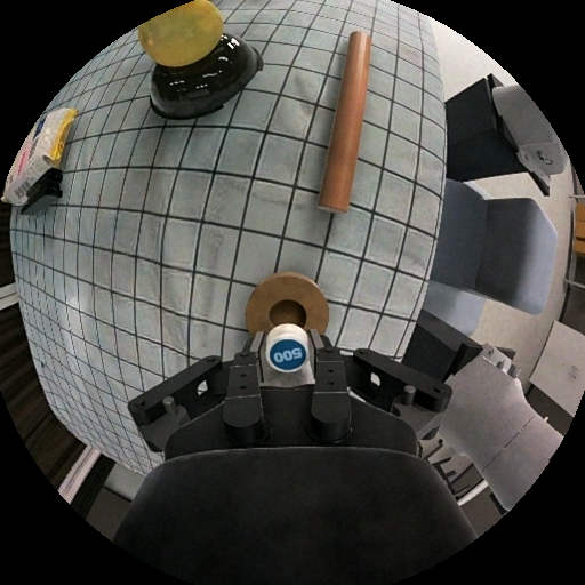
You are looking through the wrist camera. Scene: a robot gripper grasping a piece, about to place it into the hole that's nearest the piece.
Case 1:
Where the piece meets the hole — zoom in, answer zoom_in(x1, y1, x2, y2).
zoom_in(230, 270, 350, 390)
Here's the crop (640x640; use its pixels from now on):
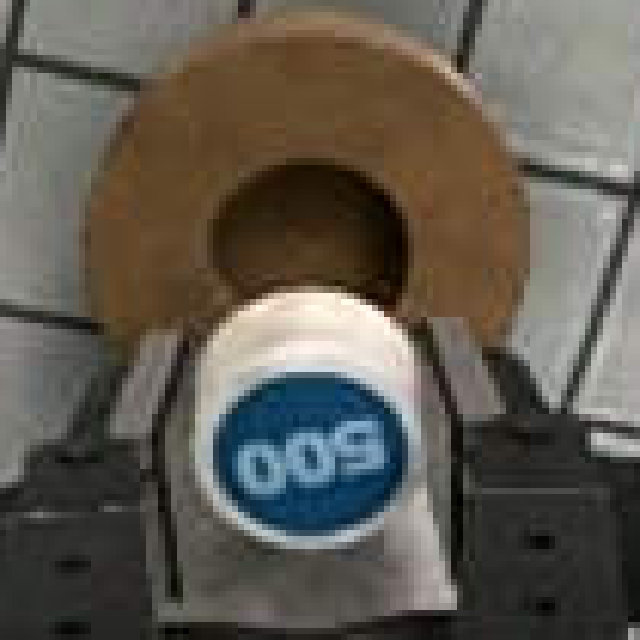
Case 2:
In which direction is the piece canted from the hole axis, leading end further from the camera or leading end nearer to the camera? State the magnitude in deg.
0°
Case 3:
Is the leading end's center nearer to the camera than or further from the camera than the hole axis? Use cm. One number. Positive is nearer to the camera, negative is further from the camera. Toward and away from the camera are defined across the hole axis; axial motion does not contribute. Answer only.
-0.84
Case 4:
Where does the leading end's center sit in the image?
(308, 392)
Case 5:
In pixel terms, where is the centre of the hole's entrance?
(308, 258)
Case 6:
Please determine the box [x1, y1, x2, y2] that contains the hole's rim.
[204, 159, 411, 351]
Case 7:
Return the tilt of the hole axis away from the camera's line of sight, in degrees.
22°
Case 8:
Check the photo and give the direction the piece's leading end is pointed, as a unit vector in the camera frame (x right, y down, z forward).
[-0.04, -0.27, 0.96]
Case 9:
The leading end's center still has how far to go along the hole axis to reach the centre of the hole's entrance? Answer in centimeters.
Unclear at this size: roughly 1.80 to 3.70 cm. A closer look would help.
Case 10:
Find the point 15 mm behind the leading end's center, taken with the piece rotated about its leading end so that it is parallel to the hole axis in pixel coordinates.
(311, 448)
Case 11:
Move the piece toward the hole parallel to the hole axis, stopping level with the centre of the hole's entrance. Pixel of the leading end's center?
(304, 307)
